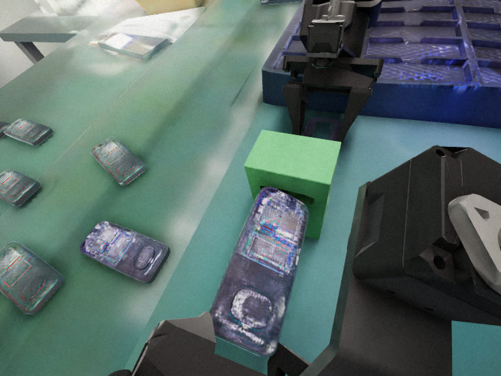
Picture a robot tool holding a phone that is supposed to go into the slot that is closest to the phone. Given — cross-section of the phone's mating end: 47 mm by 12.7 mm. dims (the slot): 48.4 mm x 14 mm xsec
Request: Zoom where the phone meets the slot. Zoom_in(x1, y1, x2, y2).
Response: zoom_in(140, 106, 410, 376)
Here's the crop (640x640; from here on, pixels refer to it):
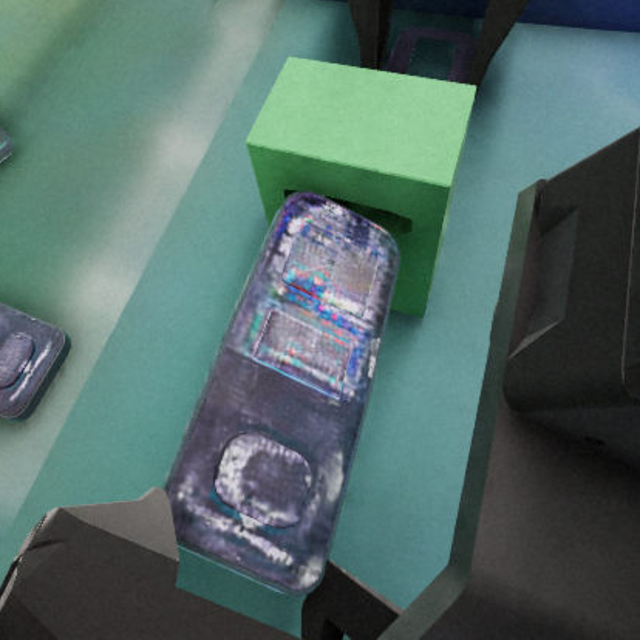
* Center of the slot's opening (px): (346, 211)
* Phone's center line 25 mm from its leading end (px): (326, 270)
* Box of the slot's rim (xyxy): [284, 189, 412, 233]
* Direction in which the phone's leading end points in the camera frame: [0.33, -0.75, 0.57]
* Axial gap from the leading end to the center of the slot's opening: 1.6 mm
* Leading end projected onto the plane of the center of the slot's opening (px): (346, 210)
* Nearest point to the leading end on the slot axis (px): (344, 214)

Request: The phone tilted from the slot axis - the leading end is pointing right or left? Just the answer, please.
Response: Left

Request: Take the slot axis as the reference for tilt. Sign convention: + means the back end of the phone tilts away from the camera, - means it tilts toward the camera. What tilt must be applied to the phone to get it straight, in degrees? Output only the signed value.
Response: +6.0

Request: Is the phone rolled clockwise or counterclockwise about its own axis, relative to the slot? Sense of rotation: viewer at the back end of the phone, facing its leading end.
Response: Clockwise

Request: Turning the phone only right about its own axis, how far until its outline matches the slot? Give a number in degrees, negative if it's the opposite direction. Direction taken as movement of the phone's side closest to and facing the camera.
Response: -25.8

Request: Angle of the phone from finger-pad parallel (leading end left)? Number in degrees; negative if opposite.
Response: -1.3
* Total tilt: 6.2 degrees
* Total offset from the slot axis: 0.5 mm
